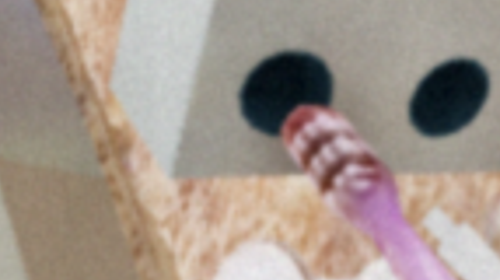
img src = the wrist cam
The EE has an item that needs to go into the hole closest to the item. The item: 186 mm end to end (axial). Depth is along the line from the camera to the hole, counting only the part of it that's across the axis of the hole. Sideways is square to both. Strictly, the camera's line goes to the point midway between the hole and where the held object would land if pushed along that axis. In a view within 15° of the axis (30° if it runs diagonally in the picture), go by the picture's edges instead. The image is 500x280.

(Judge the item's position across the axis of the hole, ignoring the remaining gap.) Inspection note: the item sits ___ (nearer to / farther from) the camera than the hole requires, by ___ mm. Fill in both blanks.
Farther from, 5 mm
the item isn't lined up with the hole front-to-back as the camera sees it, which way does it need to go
forward, toward the camera
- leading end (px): [306, 119]
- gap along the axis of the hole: 3 mm
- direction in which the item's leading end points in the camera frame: [-0.40, -0.56, 0.72]
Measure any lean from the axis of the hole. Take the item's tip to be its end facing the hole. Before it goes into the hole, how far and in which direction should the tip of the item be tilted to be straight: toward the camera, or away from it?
3° toward the camera
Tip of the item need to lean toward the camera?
Yes
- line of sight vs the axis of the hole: 40°
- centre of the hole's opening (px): [287, 95]
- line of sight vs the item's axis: 38°
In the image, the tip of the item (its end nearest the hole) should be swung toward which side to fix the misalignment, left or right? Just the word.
left
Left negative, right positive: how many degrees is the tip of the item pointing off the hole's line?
2°
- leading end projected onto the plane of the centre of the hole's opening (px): [299, 110]
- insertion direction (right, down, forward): [-0.46, -0.57, 0.68]
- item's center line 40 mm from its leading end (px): [391, 236]
